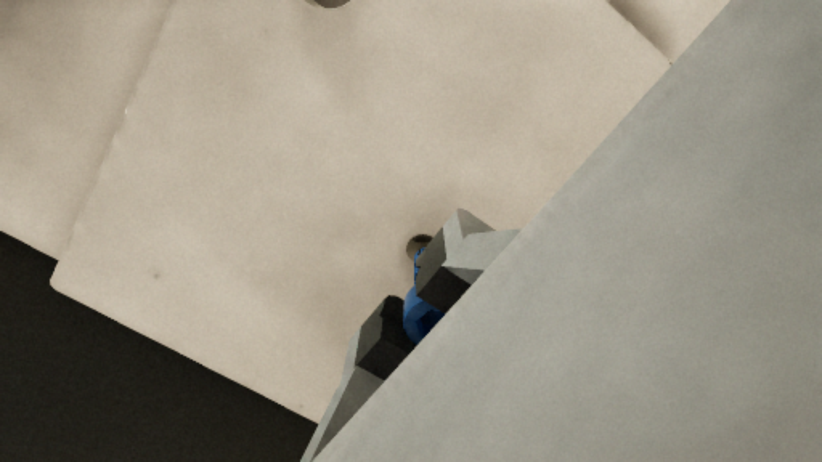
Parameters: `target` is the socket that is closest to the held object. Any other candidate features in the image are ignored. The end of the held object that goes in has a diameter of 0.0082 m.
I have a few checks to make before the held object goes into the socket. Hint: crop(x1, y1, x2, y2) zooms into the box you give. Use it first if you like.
crop(340, 180, 510, 350)
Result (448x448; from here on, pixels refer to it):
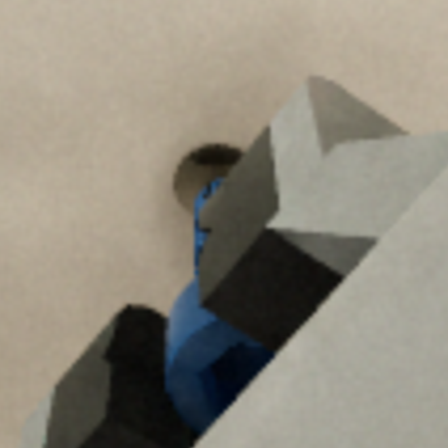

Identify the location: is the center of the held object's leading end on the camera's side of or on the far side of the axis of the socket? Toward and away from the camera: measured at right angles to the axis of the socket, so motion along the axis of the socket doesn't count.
Camera's side

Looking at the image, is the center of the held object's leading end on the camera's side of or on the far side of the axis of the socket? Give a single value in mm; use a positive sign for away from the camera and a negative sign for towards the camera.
-2

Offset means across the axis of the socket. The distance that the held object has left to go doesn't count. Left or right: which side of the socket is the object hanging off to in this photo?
right

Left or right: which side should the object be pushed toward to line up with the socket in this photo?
left

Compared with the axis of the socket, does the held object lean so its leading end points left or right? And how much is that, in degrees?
Left, 1°

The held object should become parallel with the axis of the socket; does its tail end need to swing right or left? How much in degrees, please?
Left, 1°

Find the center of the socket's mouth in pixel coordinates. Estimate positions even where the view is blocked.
(217,184)

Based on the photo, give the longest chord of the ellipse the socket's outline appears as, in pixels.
84 px

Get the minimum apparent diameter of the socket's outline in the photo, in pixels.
75 px

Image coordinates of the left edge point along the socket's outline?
(174,186)

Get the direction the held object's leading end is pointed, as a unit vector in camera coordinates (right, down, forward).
[-0.01, -0.41, 0.91]

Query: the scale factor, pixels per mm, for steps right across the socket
9.3

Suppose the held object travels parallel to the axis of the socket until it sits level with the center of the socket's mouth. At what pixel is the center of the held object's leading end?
(233,165)
